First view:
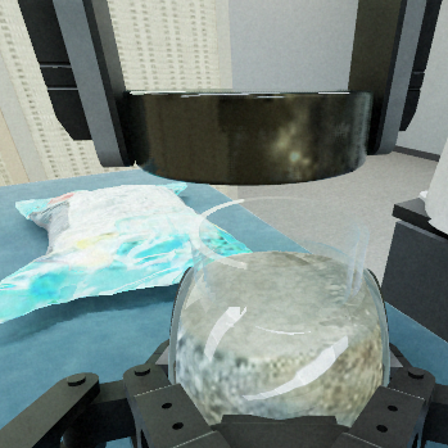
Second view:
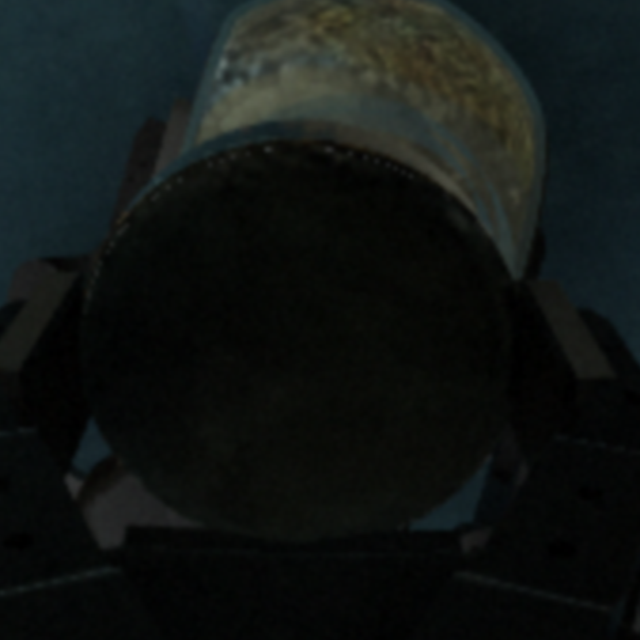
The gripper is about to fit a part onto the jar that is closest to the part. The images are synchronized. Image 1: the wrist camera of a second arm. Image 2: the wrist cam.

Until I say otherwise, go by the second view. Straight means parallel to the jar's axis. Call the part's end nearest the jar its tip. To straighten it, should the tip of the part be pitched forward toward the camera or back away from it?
The tip should be pitched forward toward the camera.
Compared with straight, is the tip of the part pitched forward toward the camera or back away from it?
The tip is pitched back away from the camera.
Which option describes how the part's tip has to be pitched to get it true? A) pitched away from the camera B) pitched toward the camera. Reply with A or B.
B
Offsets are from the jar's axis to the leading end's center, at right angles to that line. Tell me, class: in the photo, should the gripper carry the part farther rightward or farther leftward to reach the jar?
It should carry it farther rightward.
